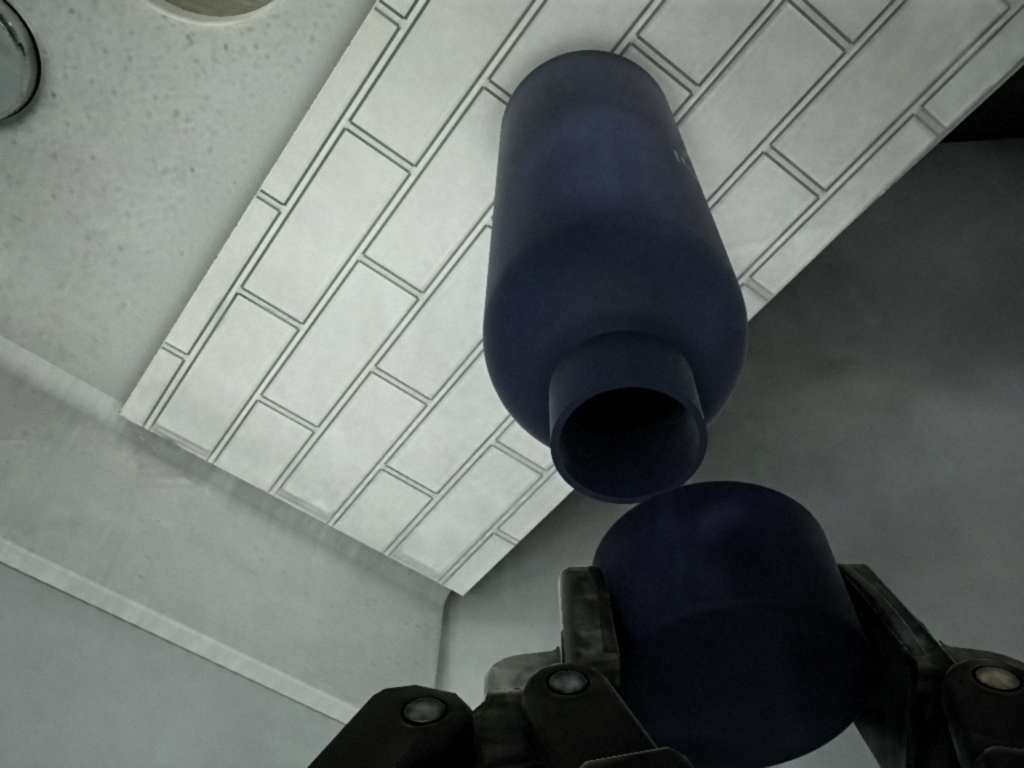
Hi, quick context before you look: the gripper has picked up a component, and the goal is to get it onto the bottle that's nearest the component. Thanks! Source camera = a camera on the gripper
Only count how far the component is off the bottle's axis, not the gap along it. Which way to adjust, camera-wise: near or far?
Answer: Far.
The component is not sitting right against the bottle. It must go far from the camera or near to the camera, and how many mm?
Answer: Far from the camera, by 9 mm.
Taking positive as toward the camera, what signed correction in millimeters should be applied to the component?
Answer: -9 mm
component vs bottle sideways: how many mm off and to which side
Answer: 12 mm, right
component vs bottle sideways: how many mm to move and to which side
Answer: 12 mm, left
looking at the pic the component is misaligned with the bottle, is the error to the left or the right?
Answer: to the right
